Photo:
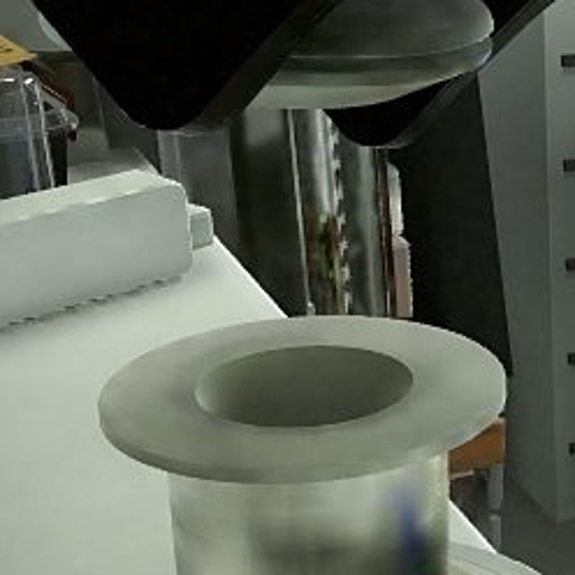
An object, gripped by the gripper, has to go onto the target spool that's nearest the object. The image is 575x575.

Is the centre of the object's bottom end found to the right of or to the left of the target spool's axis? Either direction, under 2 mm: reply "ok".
ok
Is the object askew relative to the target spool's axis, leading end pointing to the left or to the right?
left
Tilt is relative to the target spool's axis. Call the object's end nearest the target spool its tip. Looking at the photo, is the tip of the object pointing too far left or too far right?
It's pointing too far left.
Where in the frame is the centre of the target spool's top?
(304, 382)
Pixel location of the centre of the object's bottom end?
(273, 77)
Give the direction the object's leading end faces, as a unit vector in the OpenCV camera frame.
[-0.10, 0.92, 0.39]
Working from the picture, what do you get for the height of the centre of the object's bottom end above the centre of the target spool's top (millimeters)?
33.8 mm
